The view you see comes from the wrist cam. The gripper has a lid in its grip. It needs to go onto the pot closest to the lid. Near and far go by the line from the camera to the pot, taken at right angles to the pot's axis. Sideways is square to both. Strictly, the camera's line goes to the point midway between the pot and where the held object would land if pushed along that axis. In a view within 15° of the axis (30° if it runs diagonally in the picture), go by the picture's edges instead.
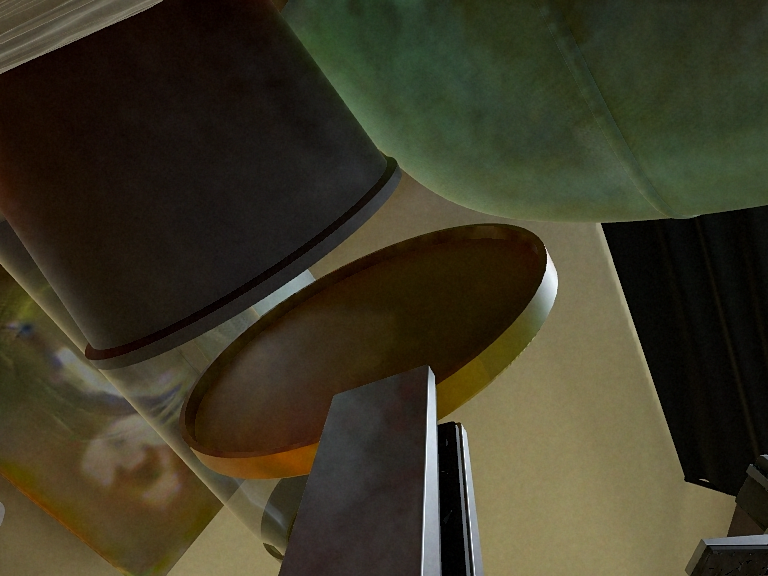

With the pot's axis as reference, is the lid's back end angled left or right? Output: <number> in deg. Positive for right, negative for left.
-1

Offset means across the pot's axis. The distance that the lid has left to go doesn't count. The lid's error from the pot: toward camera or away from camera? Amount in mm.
Away from camera, 8 mm.

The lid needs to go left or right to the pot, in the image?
Left

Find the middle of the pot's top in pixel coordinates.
(251, 250)

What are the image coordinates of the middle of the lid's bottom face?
(347, 320)

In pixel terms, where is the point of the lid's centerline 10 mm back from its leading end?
(361, 341)

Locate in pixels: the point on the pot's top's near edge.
(268, 295)

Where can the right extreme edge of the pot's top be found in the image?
(390, 164)

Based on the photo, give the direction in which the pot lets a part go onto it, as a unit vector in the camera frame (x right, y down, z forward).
[-0.46, -0.80, -0.39]

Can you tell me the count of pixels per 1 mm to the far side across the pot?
0.6

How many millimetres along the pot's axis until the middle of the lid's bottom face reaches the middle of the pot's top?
40 mm

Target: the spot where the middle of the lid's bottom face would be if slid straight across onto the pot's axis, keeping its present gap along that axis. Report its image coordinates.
(320, 349)

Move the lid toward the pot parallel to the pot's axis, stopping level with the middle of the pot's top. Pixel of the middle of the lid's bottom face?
(285, 224)
